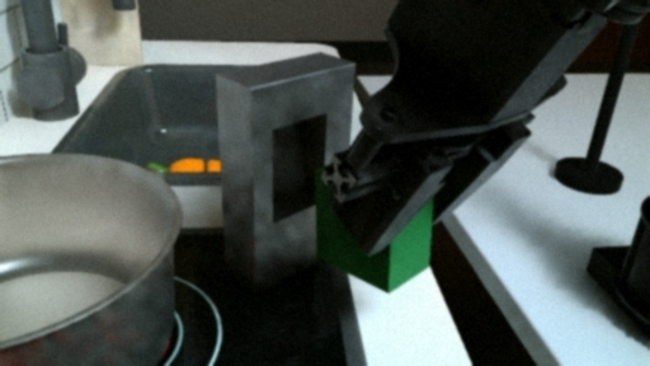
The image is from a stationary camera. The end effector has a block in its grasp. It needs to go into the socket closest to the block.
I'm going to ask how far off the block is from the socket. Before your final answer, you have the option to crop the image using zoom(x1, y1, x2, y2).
zoom(220, 20, 470, 270)
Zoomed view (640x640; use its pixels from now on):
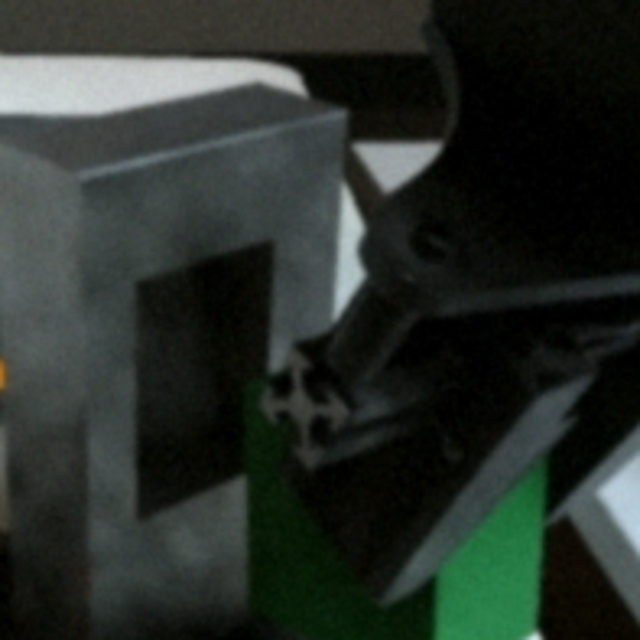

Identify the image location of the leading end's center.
[302, 474]

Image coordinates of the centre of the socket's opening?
[205, 380]

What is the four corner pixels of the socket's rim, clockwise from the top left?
[135, 281], [274, 238], [264, 465], [136, 522]

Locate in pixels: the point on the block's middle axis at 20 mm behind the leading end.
[397, 513]

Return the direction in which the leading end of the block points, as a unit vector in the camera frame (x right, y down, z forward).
[-0.71, -0.27, 0.65]

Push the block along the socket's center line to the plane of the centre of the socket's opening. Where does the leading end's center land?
[219, 429]

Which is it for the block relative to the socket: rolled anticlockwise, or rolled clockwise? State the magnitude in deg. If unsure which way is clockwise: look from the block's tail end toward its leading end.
0.9° clockwise

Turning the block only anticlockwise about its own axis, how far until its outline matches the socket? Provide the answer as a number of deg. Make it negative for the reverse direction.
+0.9

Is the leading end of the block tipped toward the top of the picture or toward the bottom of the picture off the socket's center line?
Down

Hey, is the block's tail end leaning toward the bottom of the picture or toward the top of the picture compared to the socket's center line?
Up

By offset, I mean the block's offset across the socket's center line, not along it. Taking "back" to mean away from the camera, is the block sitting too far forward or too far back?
too far back

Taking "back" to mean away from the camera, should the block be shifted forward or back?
forward

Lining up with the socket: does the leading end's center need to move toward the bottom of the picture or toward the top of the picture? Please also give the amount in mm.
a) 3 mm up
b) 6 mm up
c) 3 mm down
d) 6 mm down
b

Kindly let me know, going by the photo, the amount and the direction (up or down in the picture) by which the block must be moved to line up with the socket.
Up, 6 mm

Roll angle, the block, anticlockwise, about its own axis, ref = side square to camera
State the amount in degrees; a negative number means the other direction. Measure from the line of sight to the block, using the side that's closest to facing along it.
+33.5

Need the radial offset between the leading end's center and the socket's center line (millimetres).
11
